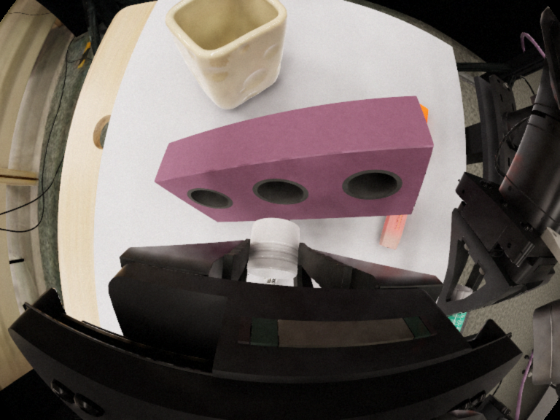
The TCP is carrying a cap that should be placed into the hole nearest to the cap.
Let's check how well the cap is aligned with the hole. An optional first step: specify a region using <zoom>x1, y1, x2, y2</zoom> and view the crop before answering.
<zoom>180, 160, 350, 330</zoom>
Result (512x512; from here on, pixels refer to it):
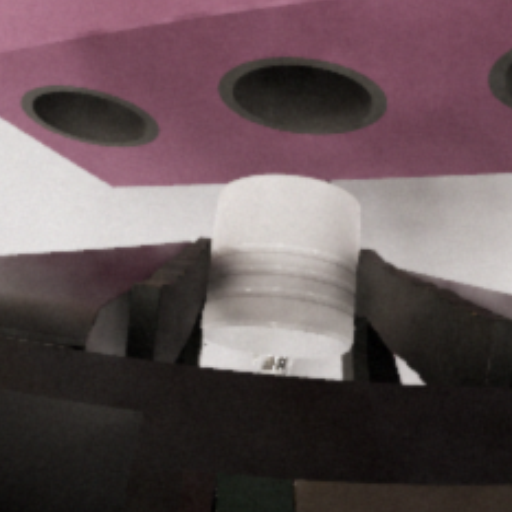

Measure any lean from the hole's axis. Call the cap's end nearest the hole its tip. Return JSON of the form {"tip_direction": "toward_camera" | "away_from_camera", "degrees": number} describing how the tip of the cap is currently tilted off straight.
{"tip_direction": "away_from_camera", "degrees": 5}
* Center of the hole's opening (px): x=302, y=99
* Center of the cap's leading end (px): x=289, y=204
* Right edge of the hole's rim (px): x=372, y=108
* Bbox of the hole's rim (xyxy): [232, 64, 372, 129]
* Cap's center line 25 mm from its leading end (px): x=275, y=342
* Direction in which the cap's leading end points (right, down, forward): [0.08, -0.88, 0.46]

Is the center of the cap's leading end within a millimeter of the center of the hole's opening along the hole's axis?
No
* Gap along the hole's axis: 20.5 mm
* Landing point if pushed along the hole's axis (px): x=301, y=101
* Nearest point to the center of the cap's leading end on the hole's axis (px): x=290, y=203
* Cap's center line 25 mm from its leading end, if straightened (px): x=273, y=344
